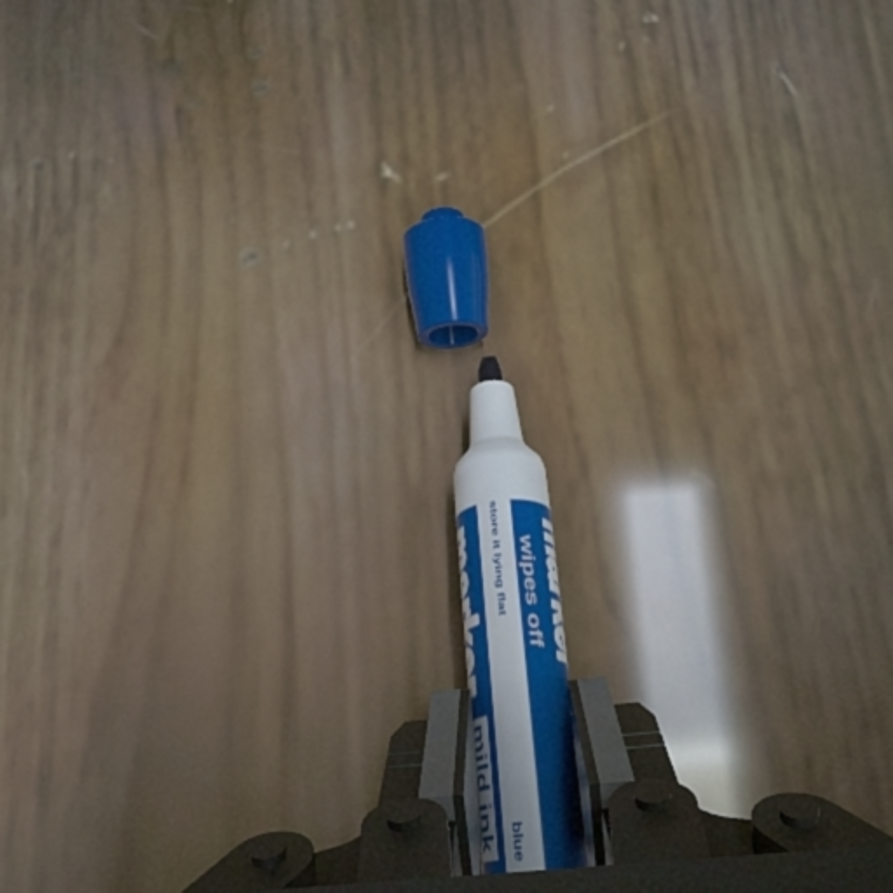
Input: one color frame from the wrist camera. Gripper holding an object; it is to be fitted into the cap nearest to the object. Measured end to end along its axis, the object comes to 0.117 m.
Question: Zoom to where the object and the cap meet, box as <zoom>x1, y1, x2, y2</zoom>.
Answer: <zoom>310, 300, 600, 590</zoom>
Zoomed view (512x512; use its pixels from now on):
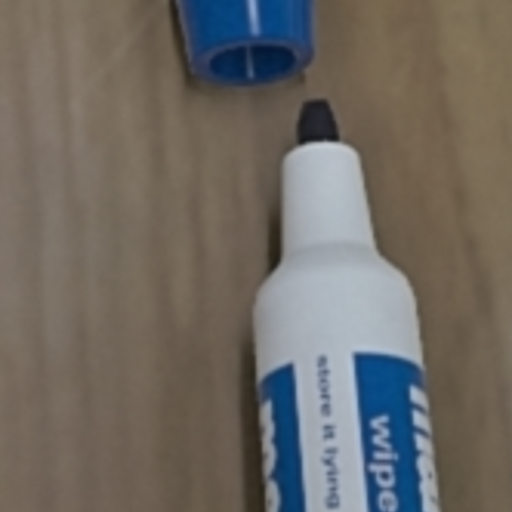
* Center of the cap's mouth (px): (252, 63)
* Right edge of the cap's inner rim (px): (296, 58)
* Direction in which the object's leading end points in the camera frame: [-0.06, -0.91, 0.41]
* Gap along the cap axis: 7.0 mm
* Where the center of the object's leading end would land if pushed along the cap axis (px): (304, 40)
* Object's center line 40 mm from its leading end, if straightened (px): (344, 430)

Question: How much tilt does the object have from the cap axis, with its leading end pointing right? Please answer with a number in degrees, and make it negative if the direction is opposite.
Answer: 1

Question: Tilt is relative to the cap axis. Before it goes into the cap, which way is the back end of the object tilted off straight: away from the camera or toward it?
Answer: The back end is tilted 8° toward the camera.

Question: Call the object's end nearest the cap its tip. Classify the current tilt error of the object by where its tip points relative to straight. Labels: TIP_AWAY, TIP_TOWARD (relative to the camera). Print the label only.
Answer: TIP_AWAY

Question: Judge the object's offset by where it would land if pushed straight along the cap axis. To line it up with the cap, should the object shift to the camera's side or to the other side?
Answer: the other side

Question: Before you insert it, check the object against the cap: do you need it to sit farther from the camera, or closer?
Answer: Farther
